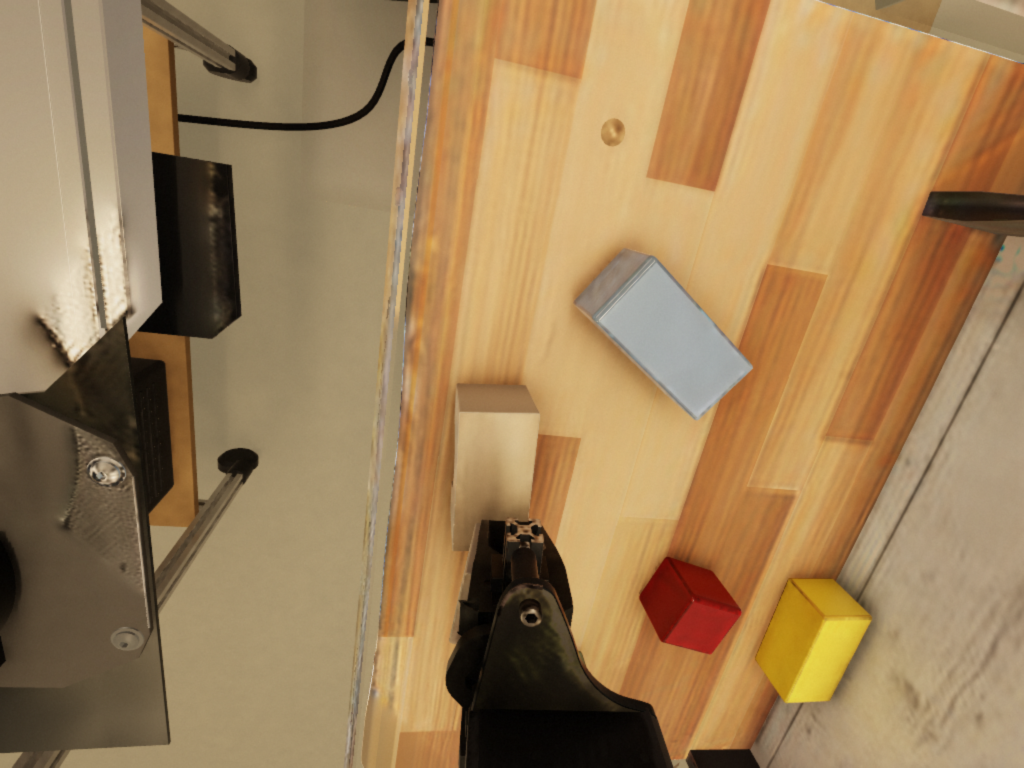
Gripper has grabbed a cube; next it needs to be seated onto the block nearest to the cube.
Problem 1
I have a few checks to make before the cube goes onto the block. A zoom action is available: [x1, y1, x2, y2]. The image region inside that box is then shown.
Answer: [290, 370, 660, 740]
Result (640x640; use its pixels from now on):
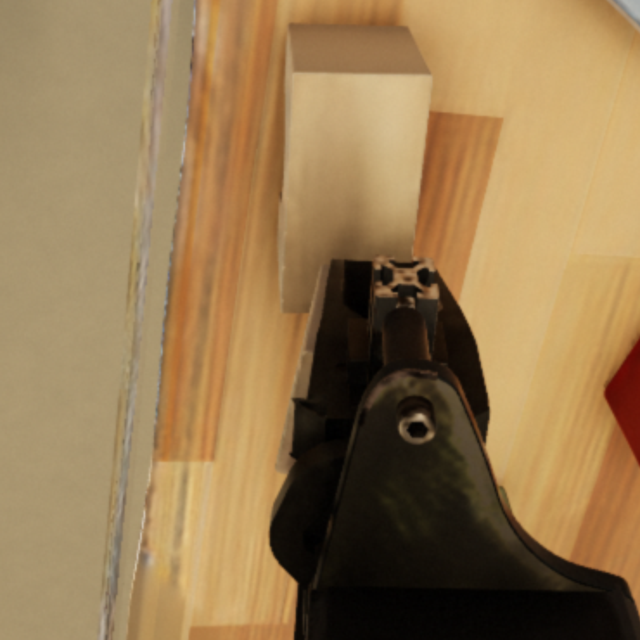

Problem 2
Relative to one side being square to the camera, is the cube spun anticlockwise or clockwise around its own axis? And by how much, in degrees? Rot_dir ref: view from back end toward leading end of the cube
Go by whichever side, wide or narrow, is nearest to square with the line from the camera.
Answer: Clockwise, 8.8°

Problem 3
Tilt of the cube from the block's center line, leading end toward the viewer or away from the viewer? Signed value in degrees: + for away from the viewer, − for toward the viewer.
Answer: 4.9

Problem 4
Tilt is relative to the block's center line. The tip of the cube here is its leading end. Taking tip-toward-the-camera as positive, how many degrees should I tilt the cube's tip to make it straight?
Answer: 4.9 degrees

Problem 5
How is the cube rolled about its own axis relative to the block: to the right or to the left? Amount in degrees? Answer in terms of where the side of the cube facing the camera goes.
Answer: Right, 8.1°

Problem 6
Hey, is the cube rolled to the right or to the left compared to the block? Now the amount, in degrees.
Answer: Right, 8.1°

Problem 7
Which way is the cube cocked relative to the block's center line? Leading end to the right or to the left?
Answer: Right

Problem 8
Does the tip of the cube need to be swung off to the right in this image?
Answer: No.

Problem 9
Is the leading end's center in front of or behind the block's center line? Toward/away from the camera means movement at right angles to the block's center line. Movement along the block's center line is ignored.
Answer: Behind

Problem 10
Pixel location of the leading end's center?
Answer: (371, 331)

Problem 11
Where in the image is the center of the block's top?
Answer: (353, 201)

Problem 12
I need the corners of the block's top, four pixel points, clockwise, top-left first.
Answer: (291, 72), (434, 74), (407, 312), (279, 316)

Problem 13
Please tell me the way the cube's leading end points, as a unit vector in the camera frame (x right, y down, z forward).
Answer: [0.04, -0.31, 0.95]

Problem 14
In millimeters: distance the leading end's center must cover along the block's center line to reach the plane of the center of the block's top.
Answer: 6.0 mm

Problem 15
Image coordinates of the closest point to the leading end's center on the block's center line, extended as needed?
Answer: (356, 216)

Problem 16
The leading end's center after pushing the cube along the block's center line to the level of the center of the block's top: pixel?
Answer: (367, 313)
